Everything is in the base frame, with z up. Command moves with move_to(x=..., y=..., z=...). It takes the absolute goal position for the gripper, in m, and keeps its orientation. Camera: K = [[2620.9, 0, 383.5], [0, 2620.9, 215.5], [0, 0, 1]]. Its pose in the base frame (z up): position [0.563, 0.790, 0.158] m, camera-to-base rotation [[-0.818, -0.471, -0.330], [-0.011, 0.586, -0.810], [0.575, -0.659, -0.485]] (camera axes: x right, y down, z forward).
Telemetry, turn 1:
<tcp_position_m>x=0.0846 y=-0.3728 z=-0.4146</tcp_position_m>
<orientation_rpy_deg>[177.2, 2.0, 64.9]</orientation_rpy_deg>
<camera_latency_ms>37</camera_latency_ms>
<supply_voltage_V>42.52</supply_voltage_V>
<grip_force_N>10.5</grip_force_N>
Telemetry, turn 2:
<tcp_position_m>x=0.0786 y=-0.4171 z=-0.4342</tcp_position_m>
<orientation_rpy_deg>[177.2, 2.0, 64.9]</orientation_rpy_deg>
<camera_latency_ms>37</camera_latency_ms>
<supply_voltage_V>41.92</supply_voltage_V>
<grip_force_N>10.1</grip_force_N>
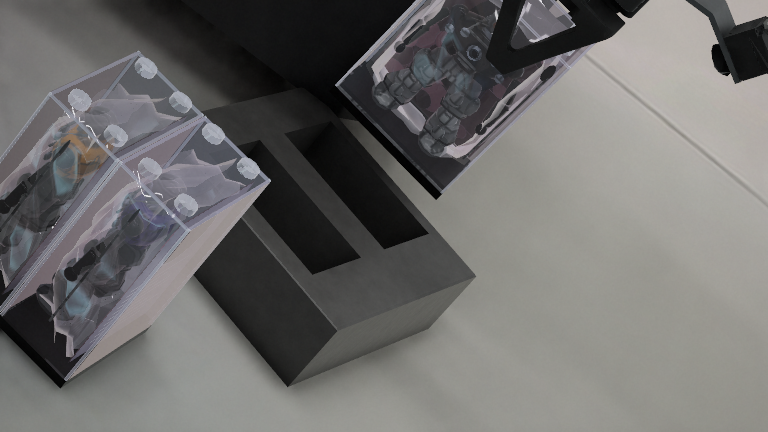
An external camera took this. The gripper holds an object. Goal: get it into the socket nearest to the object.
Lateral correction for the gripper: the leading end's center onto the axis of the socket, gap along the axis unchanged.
move_to(x=0.0848, y=-0.3965, z=-0.4342)
